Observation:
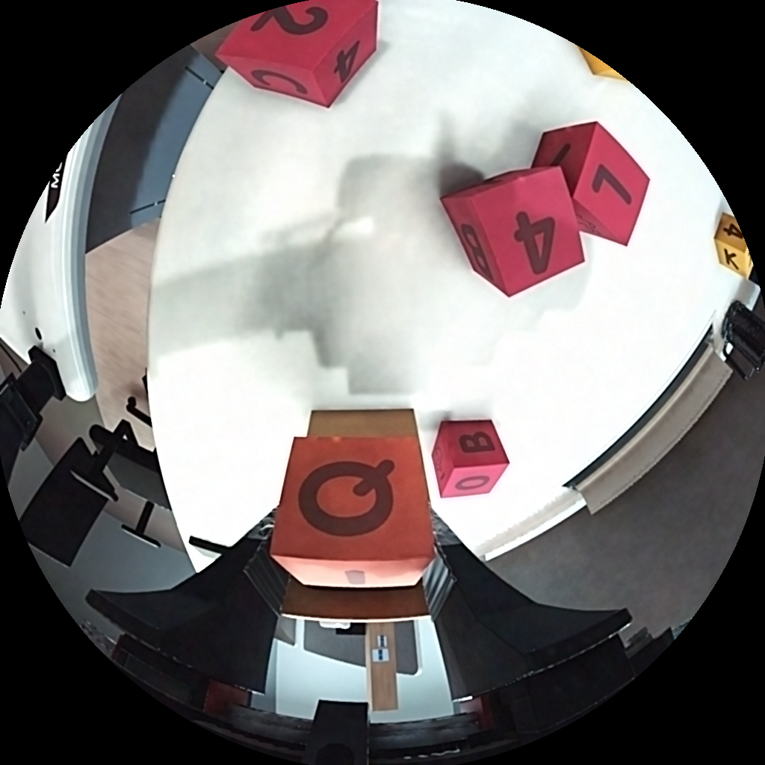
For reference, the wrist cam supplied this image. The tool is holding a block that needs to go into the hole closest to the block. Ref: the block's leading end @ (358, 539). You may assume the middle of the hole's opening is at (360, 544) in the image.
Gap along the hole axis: 16.8 mm

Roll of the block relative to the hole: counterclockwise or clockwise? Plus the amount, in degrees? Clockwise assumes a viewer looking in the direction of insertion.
0°
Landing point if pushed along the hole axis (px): (360, 548)
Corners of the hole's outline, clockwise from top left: (314, 501), (405, 500), (415, 588), (307, 589)
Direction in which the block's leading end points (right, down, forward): [-0.03, 0.80, 0.60]

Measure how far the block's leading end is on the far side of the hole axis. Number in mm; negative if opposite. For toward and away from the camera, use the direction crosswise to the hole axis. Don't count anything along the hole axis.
-2.6

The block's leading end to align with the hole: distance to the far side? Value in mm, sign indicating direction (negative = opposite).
2.6
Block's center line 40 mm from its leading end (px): (354, 503)
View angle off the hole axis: 18°
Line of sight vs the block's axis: 20°
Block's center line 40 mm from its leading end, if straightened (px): (352, 503)
